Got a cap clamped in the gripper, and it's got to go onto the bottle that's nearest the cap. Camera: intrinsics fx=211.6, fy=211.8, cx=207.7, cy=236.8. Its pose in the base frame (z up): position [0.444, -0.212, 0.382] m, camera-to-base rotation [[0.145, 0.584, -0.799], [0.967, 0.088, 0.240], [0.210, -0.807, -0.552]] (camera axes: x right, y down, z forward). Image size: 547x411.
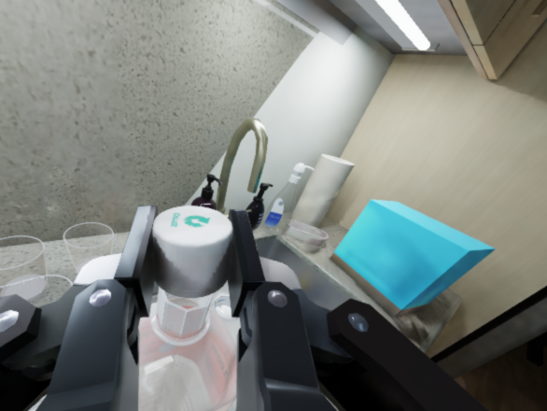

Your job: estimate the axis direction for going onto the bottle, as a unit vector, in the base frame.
[0.00, 0.00, -1.00]
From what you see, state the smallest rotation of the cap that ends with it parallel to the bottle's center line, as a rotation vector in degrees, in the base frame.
[-8, 2, 0]
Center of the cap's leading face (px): (191, 268)
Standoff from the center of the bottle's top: 16 mm
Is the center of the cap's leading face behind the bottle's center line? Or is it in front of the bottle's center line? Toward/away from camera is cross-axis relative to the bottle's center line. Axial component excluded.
In front
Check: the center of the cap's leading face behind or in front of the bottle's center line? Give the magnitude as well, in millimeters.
In front, 3 mm
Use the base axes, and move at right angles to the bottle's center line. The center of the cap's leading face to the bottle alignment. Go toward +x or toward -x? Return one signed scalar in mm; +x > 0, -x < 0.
-3
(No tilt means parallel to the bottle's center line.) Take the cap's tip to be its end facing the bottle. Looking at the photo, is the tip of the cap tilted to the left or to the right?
To the right.
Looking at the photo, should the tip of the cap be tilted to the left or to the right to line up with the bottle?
To the left.
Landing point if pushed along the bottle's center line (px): (186, 293)
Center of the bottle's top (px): (188, 287)
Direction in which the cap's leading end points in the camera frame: [-0.08, 0.83, 0.56]
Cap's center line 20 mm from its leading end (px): (193, 229)
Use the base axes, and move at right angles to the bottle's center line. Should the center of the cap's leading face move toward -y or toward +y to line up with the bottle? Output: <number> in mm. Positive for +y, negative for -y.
1
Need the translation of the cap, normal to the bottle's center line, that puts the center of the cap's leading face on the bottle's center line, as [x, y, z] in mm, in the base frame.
[-3.2, 1.2, 0.0]
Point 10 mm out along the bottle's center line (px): (191, 273)
